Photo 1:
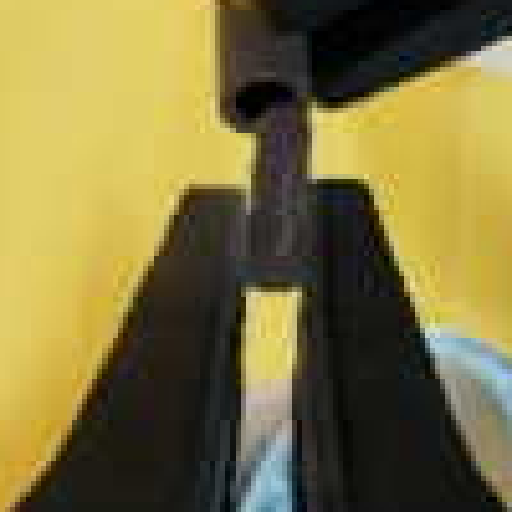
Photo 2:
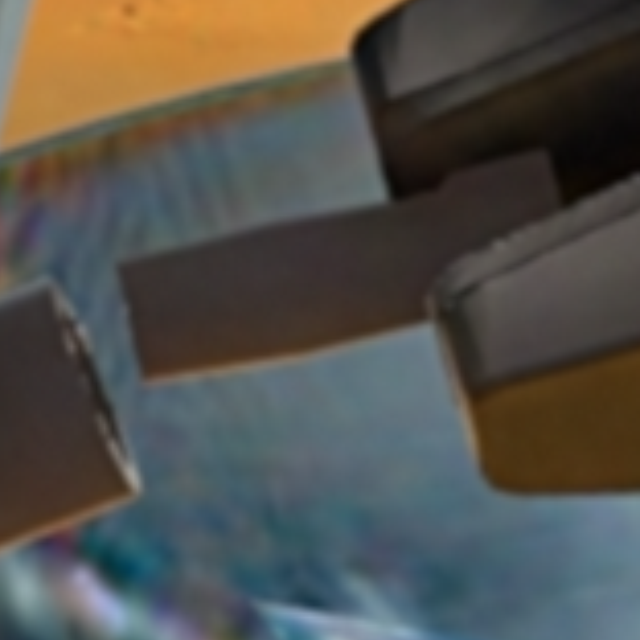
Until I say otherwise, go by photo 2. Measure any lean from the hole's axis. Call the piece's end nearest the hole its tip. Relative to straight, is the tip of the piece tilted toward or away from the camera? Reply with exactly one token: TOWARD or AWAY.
TOWARD
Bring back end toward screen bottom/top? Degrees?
Toward screen top, 9°
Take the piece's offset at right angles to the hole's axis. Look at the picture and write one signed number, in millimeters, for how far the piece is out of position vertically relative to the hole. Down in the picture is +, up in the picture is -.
-2 mm
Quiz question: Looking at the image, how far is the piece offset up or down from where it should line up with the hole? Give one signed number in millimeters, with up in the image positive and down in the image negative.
+2 mm
